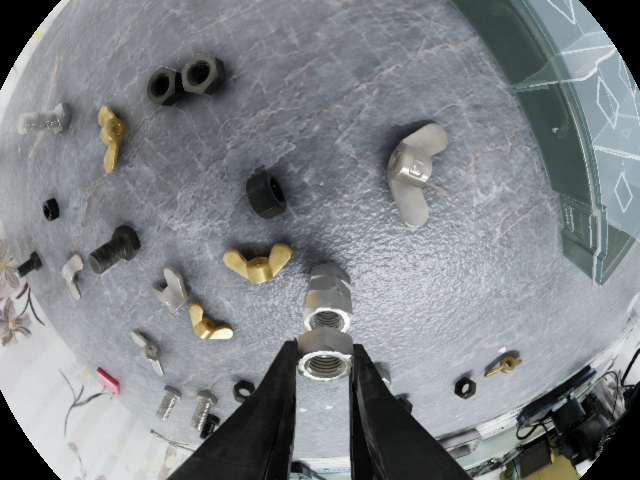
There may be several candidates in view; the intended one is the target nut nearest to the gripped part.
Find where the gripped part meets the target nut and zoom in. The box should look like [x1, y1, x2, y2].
[290, 270, 390, 370]
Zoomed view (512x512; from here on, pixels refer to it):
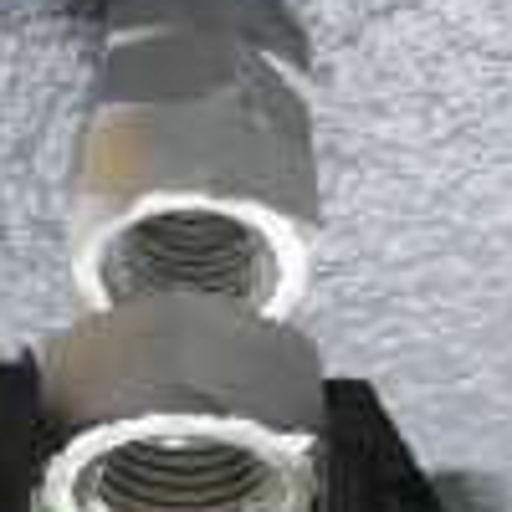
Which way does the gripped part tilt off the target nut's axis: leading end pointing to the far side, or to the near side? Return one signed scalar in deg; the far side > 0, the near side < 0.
0
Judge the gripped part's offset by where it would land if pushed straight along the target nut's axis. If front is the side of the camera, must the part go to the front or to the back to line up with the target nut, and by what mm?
To the front, 1.8 mm.
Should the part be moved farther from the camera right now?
No
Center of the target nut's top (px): (187, 276)
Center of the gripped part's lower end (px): (180, 384)
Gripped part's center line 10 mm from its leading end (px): (180, 471)
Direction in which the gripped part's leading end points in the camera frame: [0.02, -0.40, 0.92]
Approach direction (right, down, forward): [0.05, -0.40, 0.91]
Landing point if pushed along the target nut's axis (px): (184, 289)
